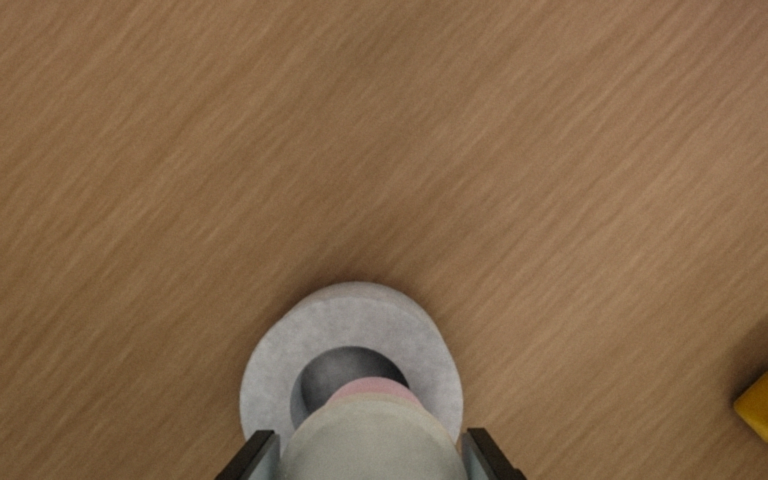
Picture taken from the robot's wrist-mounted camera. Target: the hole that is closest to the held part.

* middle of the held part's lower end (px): [373, 433]
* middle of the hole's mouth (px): [351, 406]
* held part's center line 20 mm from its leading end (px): [372, 456]
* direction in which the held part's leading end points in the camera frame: [-0.01, 0.06, 1.00]
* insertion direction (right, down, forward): [0.00, -0.04, 1.00]
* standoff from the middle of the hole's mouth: 6 mm
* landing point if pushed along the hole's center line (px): [373, 426]
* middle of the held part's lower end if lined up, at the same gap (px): [349, 413]

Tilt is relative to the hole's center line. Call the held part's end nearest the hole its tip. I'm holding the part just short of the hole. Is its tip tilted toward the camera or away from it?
Away from the camera.

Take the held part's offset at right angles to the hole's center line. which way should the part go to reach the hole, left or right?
left

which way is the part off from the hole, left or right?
right

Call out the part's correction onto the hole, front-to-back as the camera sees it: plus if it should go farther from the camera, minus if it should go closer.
-7 mm
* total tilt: 6°
